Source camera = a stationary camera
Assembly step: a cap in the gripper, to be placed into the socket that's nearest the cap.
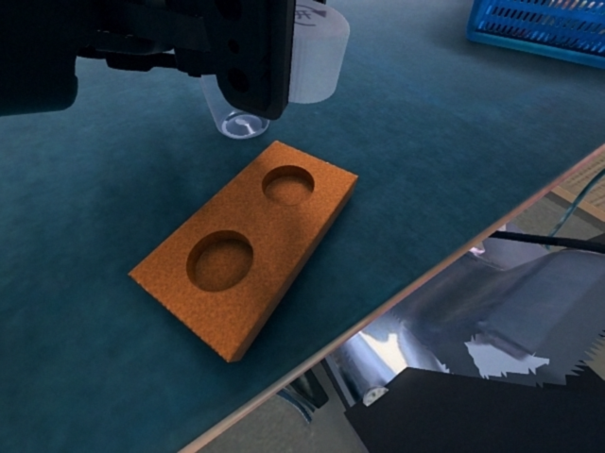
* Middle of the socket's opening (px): (288, 183)
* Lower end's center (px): (296, 78)
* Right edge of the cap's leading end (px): (335, 83)
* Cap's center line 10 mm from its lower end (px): (299, 47)
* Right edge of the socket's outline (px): (314, 182)
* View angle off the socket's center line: 43°
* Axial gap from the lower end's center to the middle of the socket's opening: 67.0 mm
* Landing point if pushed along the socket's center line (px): (299, 191)
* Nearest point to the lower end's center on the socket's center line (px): (277, 70)
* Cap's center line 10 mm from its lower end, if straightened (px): (295, 46)
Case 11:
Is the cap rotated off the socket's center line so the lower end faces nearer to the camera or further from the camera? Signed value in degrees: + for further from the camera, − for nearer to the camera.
4
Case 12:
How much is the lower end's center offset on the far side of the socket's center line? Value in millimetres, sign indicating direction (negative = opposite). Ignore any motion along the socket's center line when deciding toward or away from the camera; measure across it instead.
-7.4
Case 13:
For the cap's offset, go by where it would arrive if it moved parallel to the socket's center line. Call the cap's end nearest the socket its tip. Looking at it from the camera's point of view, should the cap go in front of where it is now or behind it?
behind
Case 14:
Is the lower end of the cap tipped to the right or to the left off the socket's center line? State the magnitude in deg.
8° left
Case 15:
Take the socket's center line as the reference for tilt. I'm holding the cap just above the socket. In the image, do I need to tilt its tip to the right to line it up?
Yes
